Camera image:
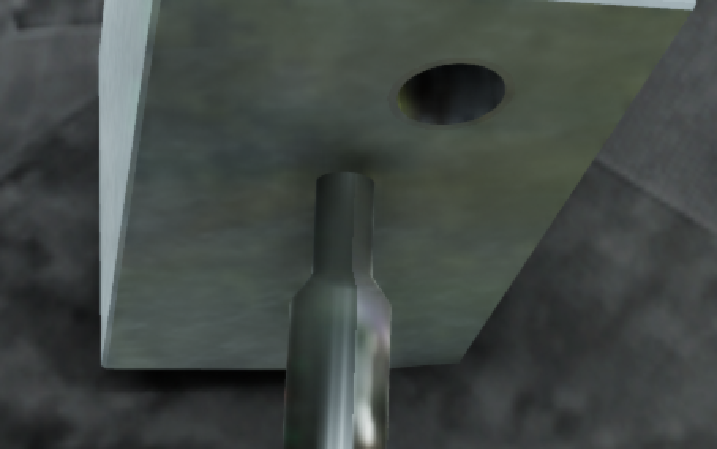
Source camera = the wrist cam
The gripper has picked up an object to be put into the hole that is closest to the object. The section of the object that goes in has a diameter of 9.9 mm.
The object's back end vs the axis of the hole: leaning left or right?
Left
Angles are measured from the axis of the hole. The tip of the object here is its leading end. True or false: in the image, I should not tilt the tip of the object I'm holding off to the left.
False
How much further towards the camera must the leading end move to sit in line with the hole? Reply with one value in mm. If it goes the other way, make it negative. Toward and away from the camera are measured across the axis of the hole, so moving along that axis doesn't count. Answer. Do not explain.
9
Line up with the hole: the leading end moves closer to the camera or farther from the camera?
Closer
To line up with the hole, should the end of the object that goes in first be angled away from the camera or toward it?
away
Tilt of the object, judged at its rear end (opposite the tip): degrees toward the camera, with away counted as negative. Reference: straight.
-7°
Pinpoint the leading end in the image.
[345, 183]
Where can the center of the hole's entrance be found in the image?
[451, 95]
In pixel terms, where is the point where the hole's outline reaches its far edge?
[452, 124]
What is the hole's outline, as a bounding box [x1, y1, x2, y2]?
[396, 63, 505, 125]
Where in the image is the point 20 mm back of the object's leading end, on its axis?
[337, 374]
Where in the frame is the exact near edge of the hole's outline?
[449, 64]
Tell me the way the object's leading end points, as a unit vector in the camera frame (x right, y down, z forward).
[0.02, -0.94, 0.33]
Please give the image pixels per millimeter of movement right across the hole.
10.3
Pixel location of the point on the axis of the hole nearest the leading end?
[455, 124]
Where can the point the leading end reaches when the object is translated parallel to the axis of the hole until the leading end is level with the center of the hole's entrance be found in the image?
[343, 155]
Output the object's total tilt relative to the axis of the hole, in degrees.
10 degrees
